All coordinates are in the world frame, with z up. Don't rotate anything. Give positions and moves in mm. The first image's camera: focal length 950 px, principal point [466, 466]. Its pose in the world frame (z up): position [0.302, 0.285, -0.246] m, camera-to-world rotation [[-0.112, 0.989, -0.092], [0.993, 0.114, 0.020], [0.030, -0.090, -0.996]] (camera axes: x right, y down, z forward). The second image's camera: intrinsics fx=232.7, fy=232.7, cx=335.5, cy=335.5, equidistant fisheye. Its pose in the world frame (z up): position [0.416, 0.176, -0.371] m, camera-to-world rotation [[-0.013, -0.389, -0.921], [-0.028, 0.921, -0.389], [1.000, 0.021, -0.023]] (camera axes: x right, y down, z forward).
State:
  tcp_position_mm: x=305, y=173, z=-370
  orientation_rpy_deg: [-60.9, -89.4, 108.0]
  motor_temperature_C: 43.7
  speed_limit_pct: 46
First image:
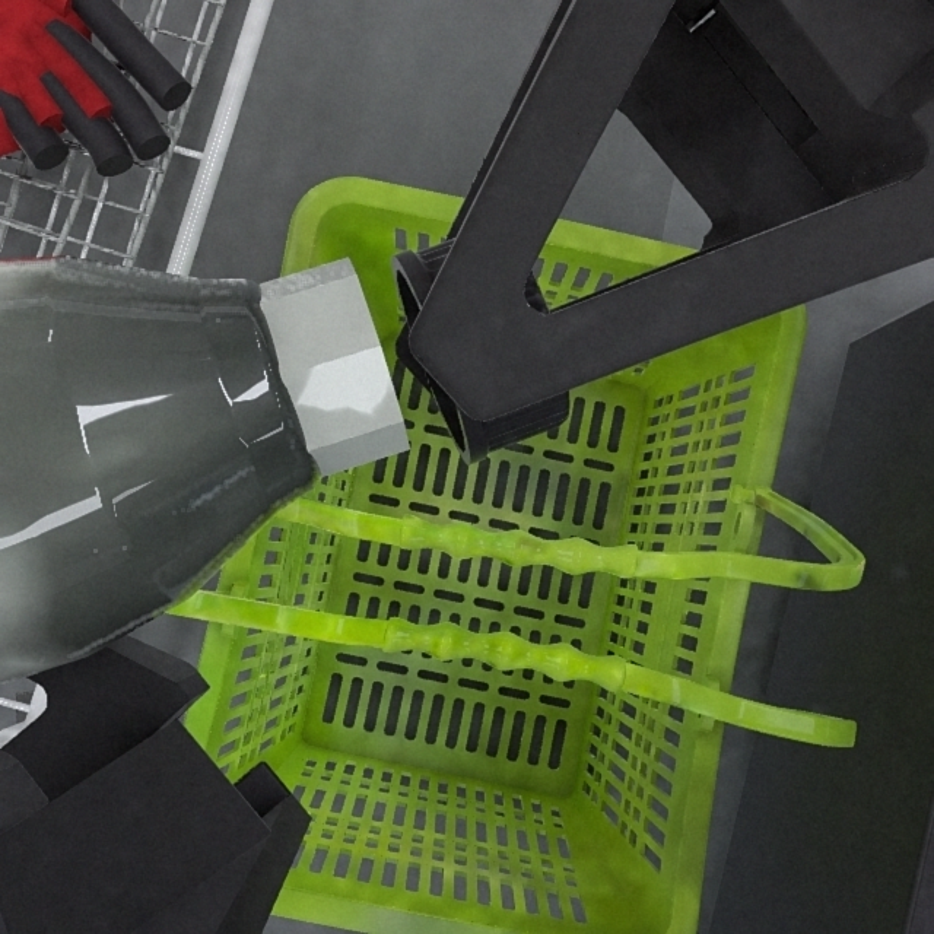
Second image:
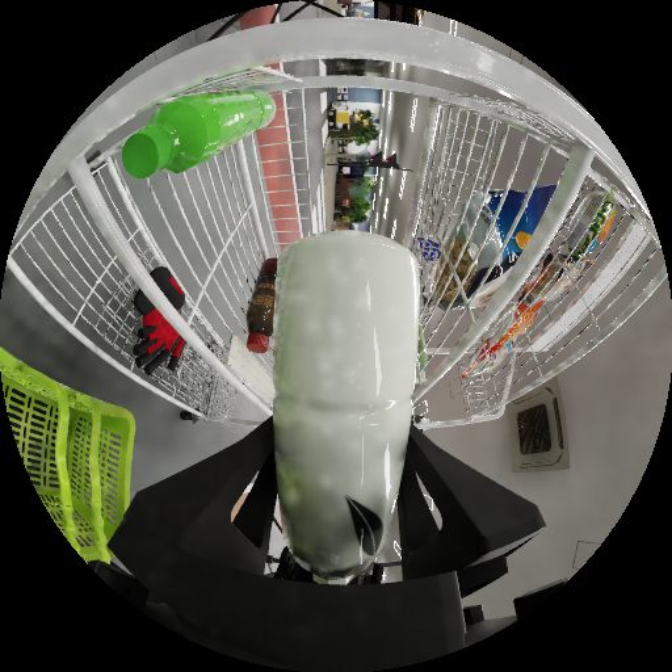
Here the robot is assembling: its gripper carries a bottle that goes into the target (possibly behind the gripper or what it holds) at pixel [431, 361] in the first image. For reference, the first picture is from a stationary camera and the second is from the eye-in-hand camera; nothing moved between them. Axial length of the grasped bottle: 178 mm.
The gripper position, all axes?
x=305, y=173, z=-370
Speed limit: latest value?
46%
